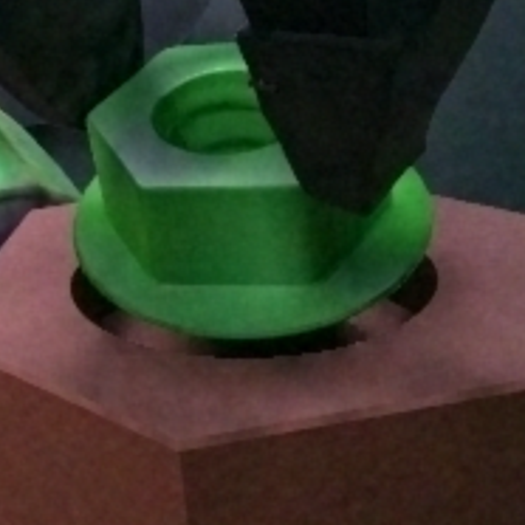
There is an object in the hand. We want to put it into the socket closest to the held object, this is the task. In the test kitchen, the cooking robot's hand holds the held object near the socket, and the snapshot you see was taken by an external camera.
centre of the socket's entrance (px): (246, 275)
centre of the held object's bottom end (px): (245, 220)
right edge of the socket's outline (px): (435, 267)
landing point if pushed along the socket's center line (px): (251, 276)
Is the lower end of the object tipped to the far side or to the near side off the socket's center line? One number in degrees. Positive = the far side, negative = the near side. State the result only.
+17
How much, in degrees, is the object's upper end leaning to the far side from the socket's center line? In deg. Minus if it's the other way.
-17
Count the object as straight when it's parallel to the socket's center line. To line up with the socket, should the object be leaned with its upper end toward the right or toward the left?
Its upper end should be leaned toward the right.
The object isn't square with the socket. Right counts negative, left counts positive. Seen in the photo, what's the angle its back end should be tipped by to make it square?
-2°
